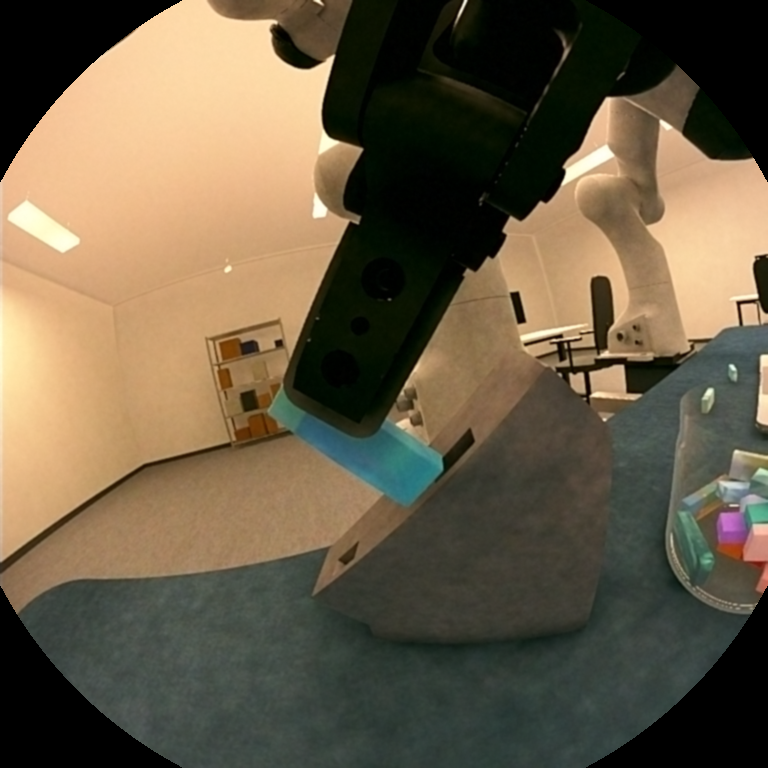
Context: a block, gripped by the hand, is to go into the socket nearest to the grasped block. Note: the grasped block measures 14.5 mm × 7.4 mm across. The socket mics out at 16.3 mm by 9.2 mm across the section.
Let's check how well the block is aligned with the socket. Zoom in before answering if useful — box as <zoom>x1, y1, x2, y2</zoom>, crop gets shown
<zoom>290, 350, 540, 600</zoom>
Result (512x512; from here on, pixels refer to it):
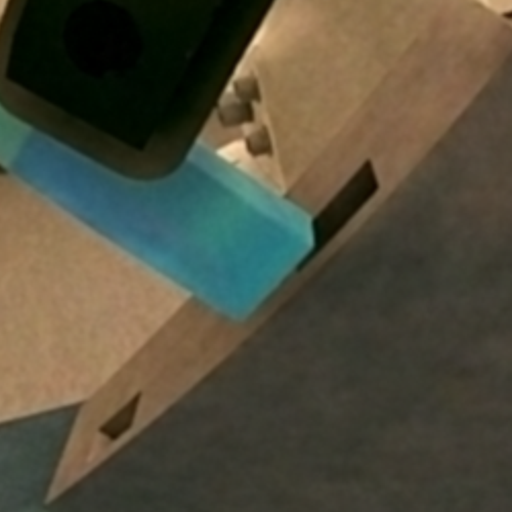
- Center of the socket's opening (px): (334, 215)
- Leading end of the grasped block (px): (276, 270)
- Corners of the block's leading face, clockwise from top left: (312, 215), (316, 246), (240, 324), (243, 290)
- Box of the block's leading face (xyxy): [240, 215, 316, 324]
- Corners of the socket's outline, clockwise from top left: (369, 156), (379, 187), (296, 275), (295, 238)
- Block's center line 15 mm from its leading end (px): (176, 205)
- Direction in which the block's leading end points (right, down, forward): [0.82, 0.57, 0.05]
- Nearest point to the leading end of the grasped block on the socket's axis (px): (310, 199)
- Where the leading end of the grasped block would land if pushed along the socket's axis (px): (302, 286)
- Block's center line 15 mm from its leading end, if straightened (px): (176, 205)
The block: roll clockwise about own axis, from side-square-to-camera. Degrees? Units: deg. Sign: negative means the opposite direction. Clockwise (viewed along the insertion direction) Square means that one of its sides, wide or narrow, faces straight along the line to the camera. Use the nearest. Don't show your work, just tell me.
+28
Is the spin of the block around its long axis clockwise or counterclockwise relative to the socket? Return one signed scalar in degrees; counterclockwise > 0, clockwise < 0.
+1
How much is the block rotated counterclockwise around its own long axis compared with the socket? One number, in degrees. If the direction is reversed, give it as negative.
+1
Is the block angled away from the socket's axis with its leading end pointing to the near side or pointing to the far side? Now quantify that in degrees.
0°
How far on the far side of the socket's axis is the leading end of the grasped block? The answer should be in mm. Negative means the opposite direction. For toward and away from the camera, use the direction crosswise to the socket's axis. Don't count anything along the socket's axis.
-4.6
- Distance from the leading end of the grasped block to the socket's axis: 10.9 mm
